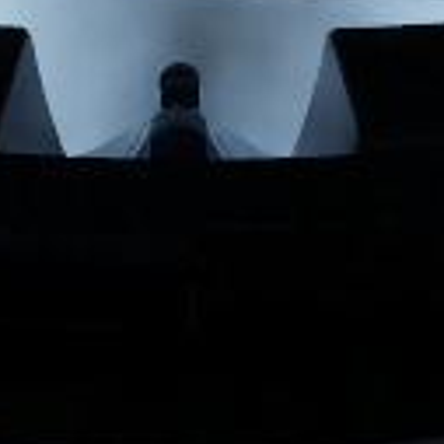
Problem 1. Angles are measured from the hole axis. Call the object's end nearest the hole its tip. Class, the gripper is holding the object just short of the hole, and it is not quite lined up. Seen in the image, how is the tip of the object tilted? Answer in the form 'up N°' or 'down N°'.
up 23°

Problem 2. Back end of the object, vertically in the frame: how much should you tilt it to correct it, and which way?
23°, up
